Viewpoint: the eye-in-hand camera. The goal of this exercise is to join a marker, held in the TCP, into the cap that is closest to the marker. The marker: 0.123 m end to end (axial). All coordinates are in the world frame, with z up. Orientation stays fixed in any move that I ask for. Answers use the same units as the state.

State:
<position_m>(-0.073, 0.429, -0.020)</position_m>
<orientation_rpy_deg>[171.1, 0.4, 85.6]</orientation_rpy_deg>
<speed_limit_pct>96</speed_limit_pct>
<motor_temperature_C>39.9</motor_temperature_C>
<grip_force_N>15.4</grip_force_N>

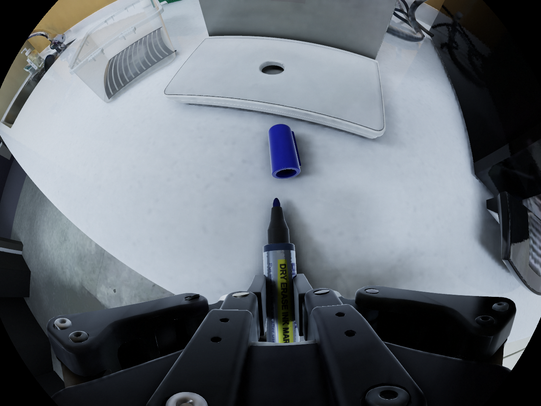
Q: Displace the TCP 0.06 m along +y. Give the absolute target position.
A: (-0.073, 0.489, -0.020)
